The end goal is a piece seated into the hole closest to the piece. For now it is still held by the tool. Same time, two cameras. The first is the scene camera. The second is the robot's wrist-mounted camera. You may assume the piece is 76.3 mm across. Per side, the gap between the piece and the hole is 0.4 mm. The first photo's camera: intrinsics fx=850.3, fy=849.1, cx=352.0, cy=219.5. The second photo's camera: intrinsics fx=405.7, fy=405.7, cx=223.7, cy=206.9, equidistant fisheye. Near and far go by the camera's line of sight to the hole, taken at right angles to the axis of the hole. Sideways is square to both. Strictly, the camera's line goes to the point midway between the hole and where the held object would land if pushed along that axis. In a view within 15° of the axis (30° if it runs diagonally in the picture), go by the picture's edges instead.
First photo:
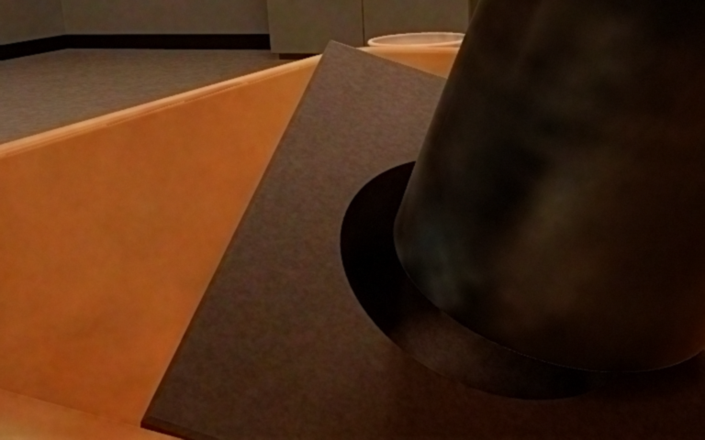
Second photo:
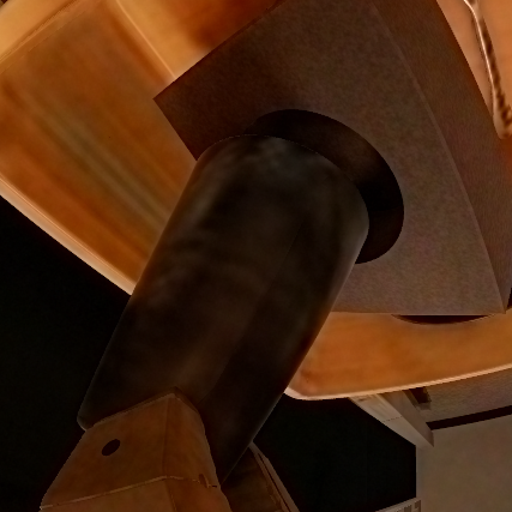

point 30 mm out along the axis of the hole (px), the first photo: (539, 176)
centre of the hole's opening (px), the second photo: (313, 194)
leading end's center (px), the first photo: (553, 260)
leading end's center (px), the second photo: (277, 208)
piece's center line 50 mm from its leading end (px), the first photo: (621, 61)
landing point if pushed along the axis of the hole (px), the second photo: (290, 193)

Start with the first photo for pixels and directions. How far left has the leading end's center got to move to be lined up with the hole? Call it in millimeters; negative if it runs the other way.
11.7

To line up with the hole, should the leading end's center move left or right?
left
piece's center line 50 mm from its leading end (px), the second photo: (225, 312)

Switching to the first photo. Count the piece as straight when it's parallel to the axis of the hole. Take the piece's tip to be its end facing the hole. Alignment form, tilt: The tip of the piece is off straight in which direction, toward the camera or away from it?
The tip is off straight by 9° toward the camera.

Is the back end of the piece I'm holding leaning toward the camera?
No.
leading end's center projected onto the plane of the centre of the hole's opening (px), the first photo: (537, 287)
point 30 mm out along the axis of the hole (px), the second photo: (273, 242)
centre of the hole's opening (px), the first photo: (494, 264)
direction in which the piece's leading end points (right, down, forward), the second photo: [0.42, -0.71, 0.56]

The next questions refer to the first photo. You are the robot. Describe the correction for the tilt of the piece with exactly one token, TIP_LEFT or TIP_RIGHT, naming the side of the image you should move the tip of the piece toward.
TIP_LEFT

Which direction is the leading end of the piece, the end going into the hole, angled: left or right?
right
